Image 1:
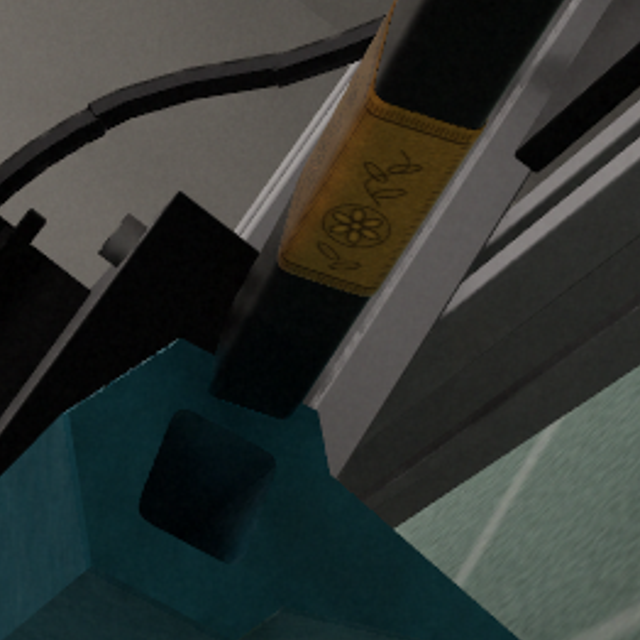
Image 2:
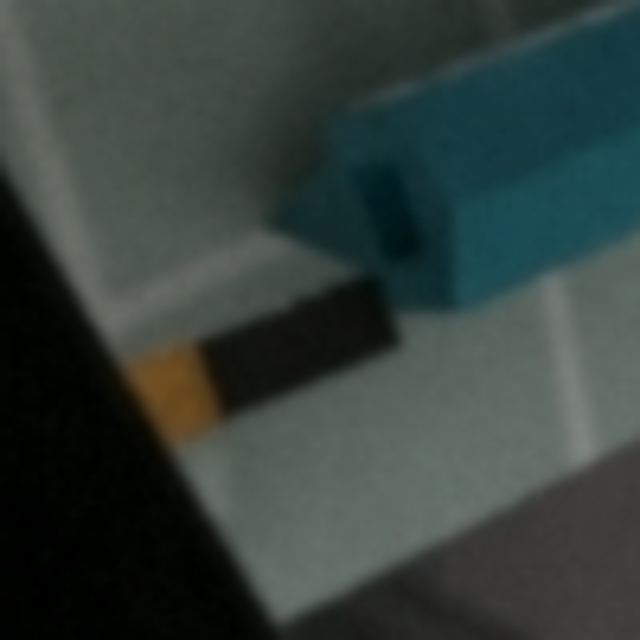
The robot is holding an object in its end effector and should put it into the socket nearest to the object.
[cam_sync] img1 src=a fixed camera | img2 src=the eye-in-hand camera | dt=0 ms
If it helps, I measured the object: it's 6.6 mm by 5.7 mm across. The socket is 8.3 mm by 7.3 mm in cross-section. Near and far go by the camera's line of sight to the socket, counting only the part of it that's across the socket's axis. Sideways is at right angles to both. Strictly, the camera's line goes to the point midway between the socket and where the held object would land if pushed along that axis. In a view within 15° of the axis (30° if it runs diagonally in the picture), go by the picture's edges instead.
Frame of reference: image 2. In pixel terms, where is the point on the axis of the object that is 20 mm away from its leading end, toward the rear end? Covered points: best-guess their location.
(164, 397)

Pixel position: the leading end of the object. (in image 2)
(375, 312)

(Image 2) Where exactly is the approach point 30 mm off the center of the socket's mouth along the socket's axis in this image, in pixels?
(43, 361)

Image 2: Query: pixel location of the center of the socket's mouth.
(390, 214)

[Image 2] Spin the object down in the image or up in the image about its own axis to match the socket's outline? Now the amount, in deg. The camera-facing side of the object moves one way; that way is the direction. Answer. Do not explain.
Down, 6 degrees

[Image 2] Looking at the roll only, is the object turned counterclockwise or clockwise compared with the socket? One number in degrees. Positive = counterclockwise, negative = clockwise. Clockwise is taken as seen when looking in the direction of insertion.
6

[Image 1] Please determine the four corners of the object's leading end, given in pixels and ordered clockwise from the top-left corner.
(226, 308), (313, 336), (289, 428), (201, 399)

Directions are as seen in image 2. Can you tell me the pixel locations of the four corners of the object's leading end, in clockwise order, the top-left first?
(341, 278), (382, 265), (411, 346), (369, 357)

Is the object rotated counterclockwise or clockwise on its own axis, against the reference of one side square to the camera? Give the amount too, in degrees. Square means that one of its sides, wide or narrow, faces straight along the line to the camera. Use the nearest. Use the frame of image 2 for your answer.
Hard to tell from this view: somewhere between 33 degrees clockwise and 2 degrees counterclockwise. A closer look or another angle would help.

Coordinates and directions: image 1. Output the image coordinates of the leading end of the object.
(257, 367)

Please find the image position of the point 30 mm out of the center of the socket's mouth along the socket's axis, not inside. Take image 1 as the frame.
(453, 285)

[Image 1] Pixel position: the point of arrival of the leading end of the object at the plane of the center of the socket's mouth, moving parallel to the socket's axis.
(227, 394)

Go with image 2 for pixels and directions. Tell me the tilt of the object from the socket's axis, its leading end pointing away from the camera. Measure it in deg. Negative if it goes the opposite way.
11

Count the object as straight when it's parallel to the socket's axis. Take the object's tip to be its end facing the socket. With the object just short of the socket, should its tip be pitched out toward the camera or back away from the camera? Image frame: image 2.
Out toward the camera

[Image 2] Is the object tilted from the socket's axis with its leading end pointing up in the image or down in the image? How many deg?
Down, 2 degrees

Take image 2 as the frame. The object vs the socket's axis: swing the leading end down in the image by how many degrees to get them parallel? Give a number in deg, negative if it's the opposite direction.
-2

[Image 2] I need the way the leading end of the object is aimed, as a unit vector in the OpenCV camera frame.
[0.76, -0.28, 0.59]

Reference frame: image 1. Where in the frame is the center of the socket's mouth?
(208, 486)

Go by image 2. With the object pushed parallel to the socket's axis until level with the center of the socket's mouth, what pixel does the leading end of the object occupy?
(422, 291)

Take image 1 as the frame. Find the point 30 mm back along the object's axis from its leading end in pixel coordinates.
(403, 123)
